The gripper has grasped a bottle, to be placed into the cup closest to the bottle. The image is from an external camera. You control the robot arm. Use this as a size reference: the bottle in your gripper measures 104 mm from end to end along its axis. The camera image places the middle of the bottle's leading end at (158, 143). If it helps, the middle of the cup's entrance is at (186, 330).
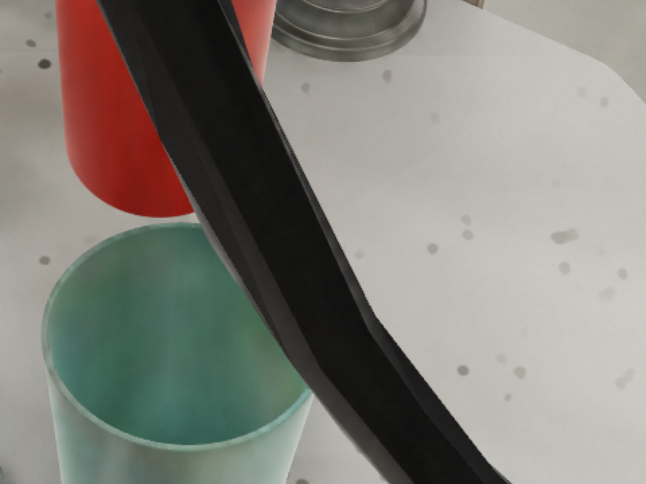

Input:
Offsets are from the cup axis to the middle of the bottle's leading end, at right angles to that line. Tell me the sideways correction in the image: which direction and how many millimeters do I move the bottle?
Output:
Right, 7.0 mm

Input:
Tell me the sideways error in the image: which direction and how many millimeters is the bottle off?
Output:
Left, 7.0 mm

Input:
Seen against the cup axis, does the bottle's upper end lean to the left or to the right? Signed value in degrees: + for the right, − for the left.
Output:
-0.4

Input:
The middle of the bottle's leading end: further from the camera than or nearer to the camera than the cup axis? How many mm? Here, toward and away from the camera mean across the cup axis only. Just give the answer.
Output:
Further, 23.5 mm

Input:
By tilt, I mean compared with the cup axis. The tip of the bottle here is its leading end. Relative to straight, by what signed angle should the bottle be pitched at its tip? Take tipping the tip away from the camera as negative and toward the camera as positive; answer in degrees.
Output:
+8.5°

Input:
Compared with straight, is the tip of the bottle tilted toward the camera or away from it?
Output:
The tip is tilted 8.5° away from the camera.

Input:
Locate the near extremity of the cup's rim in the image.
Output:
(178, 444)

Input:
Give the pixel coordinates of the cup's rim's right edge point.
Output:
(321, 339)

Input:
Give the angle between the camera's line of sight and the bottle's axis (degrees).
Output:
33.7°

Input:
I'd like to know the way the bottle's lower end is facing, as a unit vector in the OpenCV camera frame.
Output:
[-0.14, 0.53, 0.84]

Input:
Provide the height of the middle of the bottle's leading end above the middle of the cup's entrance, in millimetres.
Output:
20.6 mm

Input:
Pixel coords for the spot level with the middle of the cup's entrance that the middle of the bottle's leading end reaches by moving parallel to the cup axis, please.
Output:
(153, 221)
